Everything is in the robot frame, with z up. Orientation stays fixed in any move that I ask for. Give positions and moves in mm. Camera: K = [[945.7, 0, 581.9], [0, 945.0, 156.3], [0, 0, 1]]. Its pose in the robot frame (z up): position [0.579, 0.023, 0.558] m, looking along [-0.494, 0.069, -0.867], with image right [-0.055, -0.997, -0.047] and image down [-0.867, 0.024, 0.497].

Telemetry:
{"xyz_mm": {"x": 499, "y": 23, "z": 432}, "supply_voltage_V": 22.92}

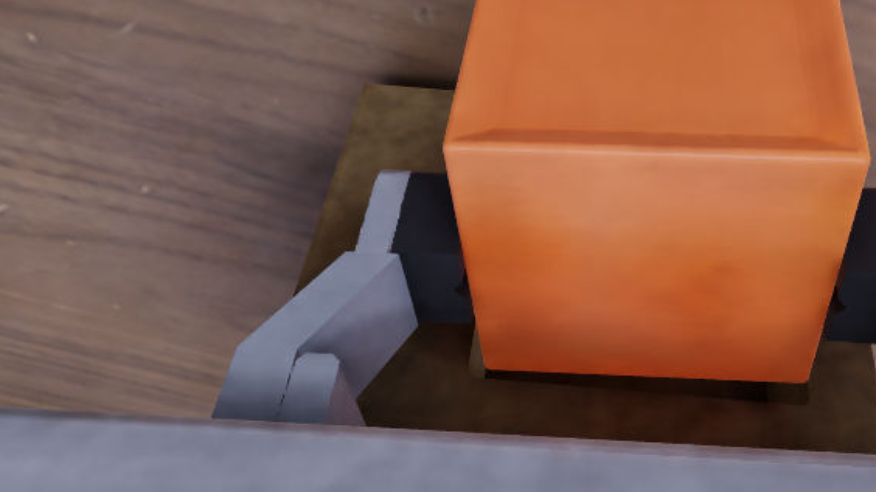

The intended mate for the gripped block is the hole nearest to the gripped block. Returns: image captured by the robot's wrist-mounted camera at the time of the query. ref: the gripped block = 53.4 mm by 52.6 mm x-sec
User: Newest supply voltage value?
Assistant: 22.92 V
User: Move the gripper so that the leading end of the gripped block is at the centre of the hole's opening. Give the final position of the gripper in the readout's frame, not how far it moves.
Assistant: {"x": 495, "y": 24, "z": 428}
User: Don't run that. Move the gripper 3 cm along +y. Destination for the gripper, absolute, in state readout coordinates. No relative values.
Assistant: {"x": 499, "y": 53, "z": 432}
